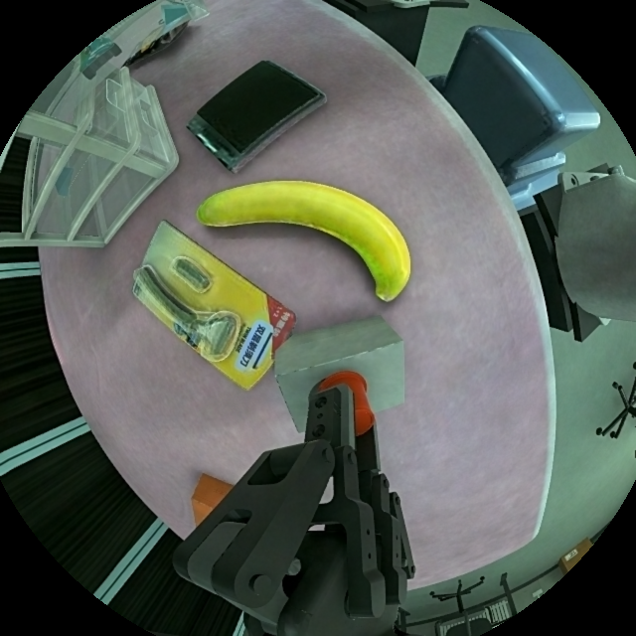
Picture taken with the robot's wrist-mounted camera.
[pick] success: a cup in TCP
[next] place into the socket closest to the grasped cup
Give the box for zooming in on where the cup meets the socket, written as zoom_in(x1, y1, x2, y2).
zoom_in(270, 310, 390, 430)
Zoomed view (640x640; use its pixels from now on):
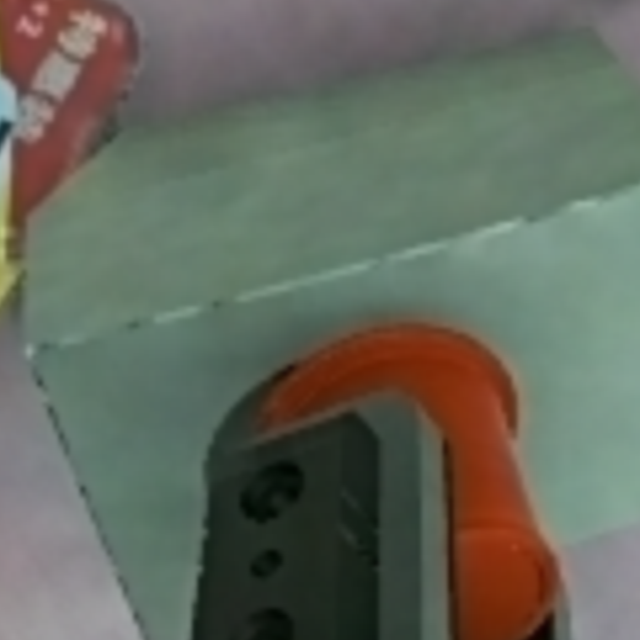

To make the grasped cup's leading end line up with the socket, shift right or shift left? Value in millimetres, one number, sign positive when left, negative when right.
5.1

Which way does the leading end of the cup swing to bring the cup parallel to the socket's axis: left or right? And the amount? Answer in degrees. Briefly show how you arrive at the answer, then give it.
Leading end at (384, 431)
20 mm back along its center line: (433, 550)
If it were straight, that would be at (428, 552)
The difference has a component of 5.4 px right
At about 9.82 px/mm, that's 5.4 / 9.82 = 0.5 mm
Its tail end leans asin(0.5 / 20) = 1° that way, so its leading end points left
=> right, 1°

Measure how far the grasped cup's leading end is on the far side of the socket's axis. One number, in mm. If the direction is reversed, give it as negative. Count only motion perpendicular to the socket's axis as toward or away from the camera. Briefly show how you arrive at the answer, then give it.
Leading end at (384, 431), socket at (348, 462)
Gap along the axis ≈ 3.4 mm
Pushed straight in, it lands at (378, 413)
Its miss has a component of 37.4 px toward the camera
Scale that way ≈ 6.18 px/mm
Offset = 37.4 / 6.18 = 6.1 mm
=> -6.1

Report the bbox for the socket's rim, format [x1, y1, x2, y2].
[204, 348, 487, 563]

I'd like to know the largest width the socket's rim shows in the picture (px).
290 px

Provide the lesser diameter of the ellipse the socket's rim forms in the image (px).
208 px

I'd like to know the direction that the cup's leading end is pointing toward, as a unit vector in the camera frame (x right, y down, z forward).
[-0.17, -0.38, 0.91]

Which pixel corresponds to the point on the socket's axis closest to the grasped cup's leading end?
(354, 481)

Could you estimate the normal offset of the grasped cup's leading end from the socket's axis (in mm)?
7.9 mm
